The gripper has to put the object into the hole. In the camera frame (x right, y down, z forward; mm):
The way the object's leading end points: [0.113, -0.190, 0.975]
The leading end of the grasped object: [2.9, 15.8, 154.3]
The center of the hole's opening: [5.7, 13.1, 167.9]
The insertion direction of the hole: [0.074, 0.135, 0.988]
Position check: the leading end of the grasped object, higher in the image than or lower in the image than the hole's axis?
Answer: lower
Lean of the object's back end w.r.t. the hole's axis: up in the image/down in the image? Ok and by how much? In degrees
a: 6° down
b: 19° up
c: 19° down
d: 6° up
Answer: c
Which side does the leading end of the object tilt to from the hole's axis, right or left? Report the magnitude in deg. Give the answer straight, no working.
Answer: 2° right
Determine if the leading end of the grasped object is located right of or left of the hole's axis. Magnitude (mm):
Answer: 1.8 mm left
